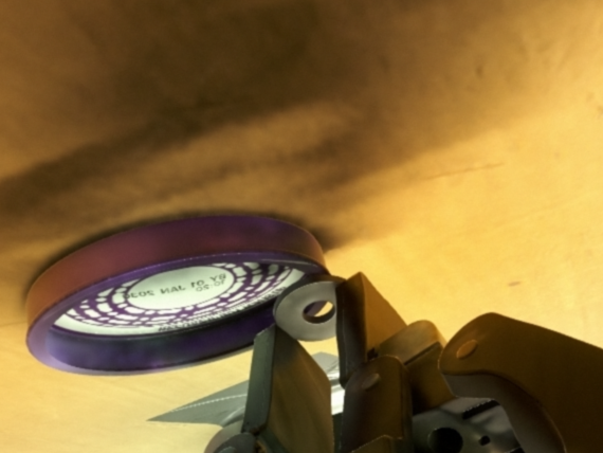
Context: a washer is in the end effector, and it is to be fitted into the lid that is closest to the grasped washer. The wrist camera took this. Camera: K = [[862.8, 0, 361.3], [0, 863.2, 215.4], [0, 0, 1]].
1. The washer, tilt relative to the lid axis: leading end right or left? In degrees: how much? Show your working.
Leading end at (317, 305)
10 mm back along its center line: (325, 340)
If it were straight, that would be at (328, 348)
The difference has a component of 1.7 px left
At about 4.65 px/mm, that's 1.7 / 4.65 = 0.4 mm
Its tail end leans asin(0.4 / 10) = 2° that way, so its leading end points right
Answer: 2° right
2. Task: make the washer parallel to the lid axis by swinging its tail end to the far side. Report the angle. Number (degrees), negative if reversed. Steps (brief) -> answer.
If it were straight, the washer would be seen about 71° from end-on
It's seen about 49° from end-on
Its tail end leans 71 - 49 = 22° to the near side, so its leading end points to the far side
Answer: 22
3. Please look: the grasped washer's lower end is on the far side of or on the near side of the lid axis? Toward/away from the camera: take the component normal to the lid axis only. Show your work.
Leading end at (317, 305), lid at (187, 320)
Gap along the axis ≈ 4.3 mm
Pushed straight in, it lands at (312, 287)
Its miss has a component of 4.1 px to the near side
Scale that way ≈ 1.52 px/mm
Offset = 4.1 / 1.52 = 2.7 mm
Answer: near side
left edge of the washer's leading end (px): (272, 314)
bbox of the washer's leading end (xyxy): [273, 274, 360, 335]
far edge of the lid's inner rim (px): (203, 358)
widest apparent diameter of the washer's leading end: 89 px
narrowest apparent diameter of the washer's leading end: 59 px
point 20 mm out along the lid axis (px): (203, 408)
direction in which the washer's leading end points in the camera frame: [-0.22, -0.66, 0.72]
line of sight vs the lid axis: 70°
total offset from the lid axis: 28.7 mm
